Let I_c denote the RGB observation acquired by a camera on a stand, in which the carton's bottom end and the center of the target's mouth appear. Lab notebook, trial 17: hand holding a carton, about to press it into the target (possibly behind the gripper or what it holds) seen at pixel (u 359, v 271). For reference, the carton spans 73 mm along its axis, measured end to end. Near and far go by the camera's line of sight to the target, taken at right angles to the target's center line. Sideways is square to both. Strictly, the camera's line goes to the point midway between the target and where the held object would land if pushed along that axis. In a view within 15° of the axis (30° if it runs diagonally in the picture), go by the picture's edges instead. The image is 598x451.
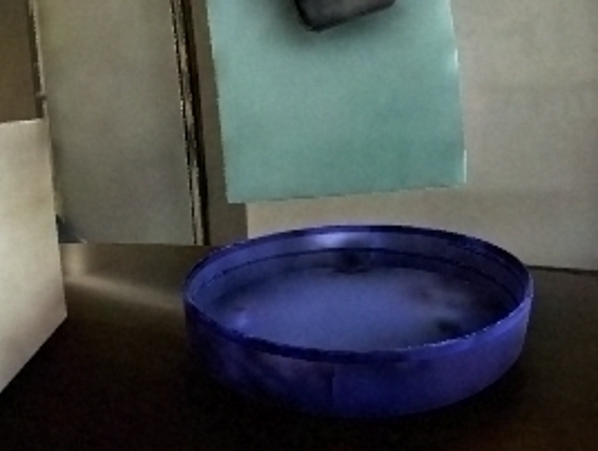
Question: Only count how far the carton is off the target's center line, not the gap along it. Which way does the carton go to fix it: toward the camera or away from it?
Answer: Away from the camera, 8.2 mm.

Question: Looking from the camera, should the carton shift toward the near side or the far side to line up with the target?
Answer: Far side

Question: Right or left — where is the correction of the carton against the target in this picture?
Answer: Right

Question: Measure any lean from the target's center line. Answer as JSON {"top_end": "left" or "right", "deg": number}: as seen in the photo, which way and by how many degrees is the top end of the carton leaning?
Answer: {"top_end": "left", "deg": 2}

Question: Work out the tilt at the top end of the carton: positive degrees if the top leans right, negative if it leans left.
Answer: -2°

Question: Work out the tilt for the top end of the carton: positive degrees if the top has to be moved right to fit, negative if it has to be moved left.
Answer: +2°

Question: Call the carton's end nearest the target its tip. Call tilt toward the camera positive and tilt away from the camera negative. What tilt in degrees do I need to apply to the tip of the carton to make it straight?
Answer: -3°
